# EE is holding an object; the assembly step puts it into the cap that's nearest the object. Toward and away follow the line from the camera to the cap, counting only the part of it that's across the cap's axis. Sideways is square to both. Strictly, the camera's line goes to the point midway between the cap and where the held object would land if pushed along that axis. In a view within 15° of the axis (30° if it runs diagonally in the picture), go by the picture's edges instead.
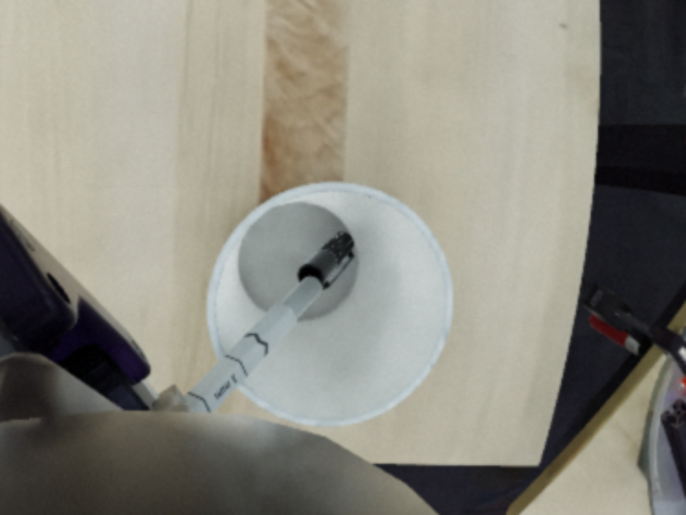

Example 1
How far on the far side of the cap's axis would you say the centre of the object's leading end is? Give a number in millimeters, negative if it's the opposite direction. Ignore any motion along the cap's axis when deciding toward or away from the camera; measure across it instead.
-3.4

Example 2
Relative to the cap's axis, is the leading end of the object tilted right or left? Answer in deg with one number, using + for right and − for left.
1

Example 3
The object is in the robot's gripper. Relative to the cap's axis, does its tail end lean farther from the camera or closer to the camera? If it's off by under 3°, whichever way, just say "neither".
farther

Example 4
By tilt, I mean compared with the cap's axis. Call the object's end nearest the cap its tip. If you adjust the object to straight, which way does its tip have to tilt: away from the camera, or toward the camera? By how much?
Away from the camera, 4 degrees

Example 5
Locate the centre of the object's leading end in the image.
(312, 286)

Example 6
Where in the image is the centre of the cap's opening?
(310, 277)

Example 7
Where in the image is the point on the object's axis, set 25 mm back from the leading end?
(285, 314)

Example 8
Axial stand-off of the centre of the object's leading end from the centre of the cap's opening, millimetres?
9.6 mm

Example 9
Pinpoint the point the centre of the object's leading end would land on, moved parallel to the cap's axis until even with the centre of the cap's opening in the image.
(320, 277)

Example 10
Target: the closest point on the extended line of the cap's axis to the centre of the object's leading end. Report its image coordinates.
(302, 286)

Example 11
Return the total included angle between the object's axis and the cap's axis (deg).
4

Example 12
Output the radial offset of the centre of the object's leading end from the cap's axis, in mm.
4.5
